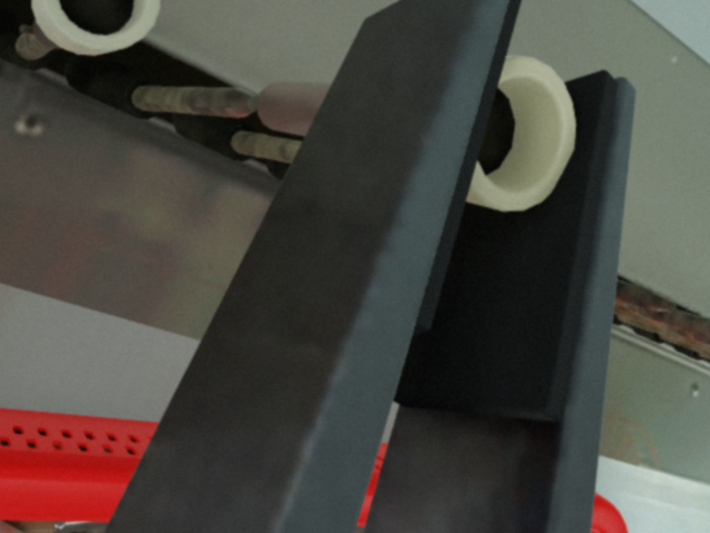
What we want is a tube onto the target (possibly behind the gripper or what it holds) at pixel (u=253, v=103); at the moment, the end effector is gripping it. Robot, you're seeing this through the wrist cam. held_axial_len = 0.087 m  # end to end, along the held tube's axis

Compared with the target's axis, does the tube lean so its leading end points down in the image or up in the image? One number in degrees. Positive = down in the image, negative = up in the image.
-1
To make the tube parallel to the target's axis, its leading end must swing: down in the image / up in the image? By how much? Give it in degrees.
1 degree down
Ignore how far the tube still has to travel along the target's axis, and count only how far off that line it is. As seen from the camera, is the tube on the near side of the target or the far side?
near
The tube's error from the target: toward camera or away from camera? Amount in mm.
Toward camera, 3.8 mm.
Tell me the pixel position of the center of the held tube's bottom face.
[280, 106]
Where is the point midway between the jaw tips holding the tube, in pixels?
[496, 55]
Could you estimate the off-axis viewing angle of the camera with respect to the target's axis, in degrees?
20
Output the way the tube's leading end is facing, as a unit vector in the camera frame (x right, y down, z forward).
[-0.52, -0.07, 0.85]
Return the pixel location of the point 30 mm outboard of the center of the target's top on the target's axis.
[296, 105]
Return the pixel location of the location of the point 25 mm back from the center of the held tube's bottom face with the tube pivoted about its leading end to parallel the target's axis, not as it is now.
[325, 108]
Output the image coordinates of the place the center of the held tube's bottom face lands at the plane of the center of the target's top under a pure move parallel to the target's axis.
[240, 103]
